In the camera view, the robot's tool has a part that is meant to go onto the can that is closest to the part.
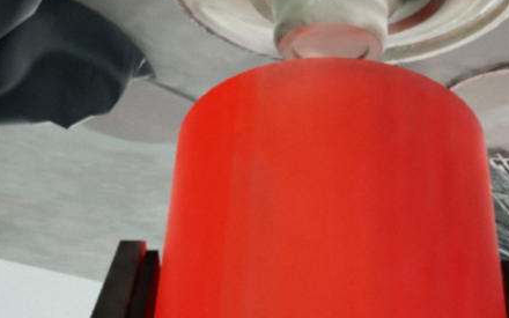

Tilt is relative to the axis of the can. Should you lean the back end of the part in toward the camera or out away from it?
away
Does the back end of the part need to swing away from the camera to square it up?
Yes
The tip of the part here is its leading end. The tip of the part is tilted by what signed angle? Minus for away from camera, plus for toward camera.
-13°
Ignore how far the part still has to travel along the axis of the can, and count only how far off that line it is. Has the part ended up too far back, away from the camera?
Yes
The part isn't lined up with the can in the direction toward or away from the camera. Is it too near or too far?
Too far
